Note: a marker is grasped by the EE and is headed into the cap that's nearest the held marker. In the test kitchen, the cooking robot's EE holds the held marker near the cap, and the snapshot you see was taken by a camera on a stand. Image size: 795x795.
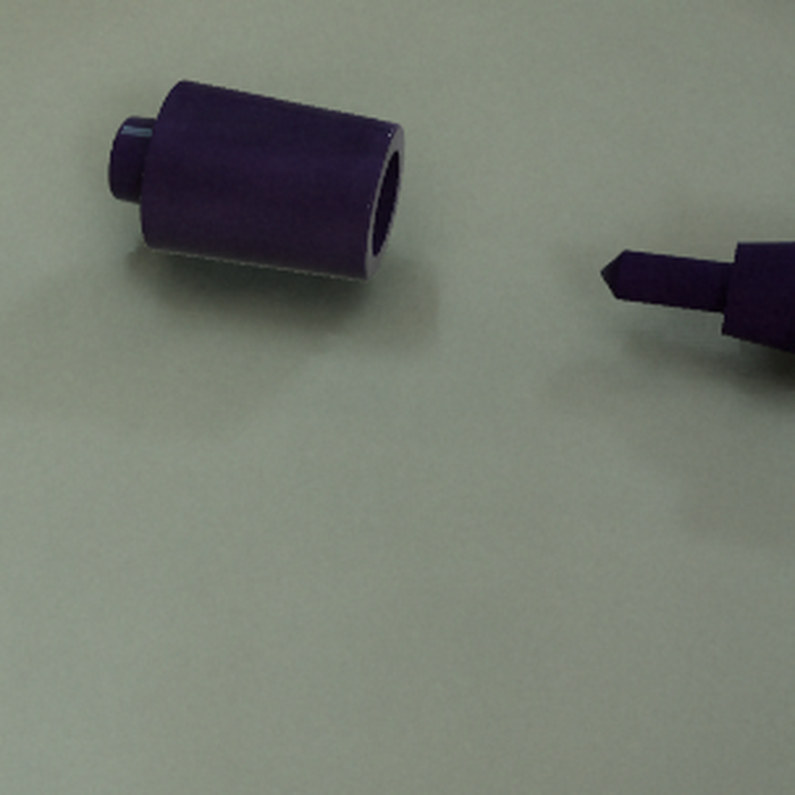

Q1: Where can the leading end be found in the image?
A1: (599, 271)
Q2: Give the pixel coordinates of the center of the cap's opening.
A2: (386, 203)
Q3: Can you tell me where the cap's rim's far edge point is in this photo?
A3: (394, 205)
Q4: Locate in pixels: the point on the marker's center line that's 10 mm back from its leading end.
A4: (706, 285)
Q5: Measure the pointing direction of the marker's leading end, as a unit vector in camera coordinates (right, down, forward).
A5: [-0.90, -0.16, 0.40]
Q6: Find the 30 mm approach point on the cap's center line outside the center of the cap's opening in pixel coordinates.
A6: (692, 257)
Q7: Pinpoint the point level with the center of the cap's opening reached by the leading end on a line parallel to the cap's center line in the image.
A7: (380, 232)
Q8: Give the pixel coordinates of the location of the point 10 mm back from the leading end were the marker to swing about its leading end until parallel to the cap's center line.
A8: (705, 291)
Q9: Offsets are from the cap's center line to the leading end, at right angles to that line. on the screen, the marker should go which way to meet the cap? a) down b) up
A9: b
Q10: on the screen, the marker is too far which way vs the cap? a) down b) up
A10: a
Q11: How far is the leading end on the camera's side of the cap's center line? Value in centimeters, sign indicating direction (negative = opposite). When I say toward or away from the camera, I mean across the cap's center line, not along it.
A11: 0.0
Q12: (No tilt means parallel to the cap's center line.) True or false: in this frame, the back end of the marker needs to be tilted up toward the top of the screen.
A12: False
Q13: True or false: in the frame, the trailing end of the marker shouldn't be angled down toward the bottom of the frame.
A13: False
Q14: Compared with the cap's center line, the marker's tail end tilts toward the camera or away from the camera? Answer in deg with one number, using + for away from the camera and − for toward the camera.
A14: -2
